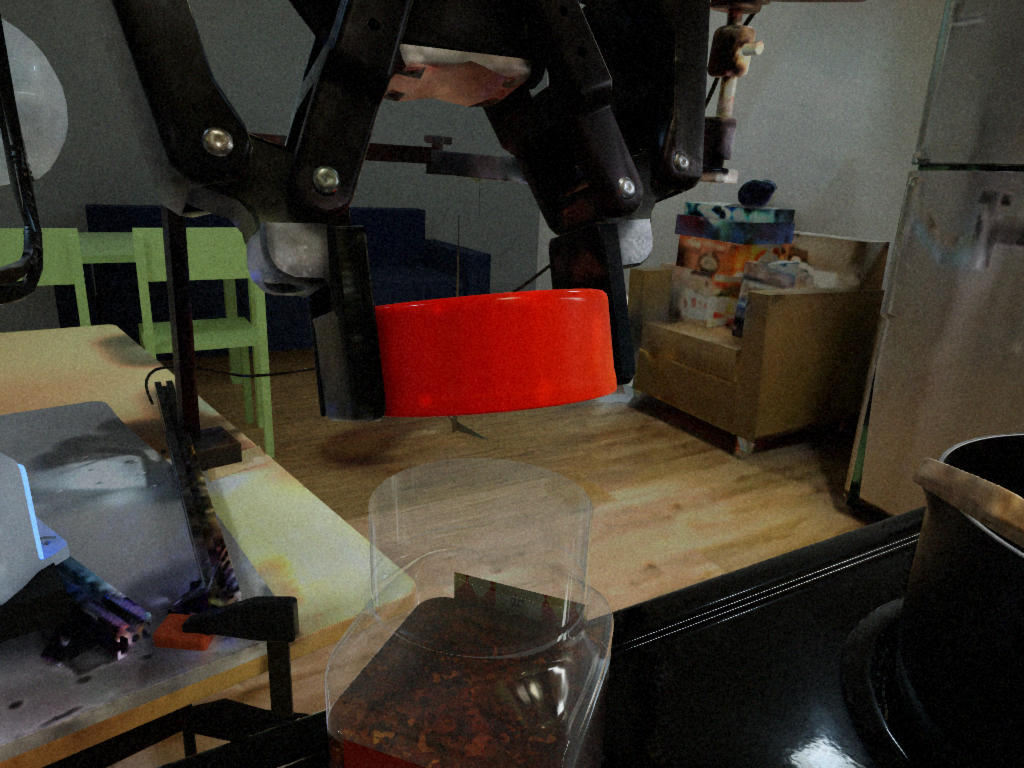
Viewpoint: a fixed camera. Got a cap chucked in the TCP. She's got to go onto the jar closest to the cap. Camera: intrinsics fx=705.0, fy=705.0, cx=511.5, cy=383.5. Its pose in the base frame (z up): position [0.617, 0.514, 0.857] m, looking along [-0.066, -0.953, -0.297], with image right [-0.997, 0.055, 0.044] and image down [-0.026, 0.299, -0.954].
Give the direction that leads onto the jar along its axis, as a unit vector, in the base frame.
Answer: [0.00, 0.00, -1.00]

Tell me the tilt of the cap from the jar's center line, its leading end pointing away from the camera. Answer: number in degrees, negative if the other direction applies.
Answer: -12

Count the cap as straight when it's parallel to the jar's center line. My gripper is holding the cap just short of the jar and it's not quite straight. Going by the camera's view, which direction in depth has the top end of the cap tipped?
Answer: Away from the camera

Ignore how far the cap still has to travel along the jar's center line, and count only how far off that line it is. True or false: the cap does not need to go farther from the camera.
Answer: True

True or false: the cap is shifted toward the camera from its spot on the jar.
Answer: False

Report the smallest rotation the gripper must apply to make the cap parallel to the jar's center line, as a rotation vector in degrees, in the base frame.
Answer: [-13, -7, 0]

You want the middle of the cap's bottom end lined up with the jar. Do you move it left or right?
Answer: Left

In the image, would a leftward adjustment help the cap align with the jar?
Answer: Yes

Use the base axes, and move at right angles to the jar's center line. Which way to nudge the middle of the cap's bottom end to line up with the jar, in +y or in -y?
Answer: +y

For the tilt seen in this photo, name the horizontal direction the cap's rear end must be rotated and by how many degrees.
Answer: Right, 7°

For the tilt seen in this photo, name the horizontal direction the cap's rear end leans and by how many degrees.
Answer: Left, 7°

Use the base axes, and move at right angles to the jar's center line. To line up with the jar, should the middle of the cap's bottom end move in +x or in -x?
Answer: +x
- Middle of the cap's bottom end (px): (492, 401)
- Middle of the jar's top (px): (482, 500)
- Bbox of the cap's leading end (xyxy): [363, 385, 617, 422]
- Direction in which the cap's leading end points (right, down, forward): [0.09, 0.99, 0.09]
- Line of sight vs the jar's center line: 63 deg
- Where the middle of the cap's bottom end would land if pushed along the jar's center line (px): (488, 491)
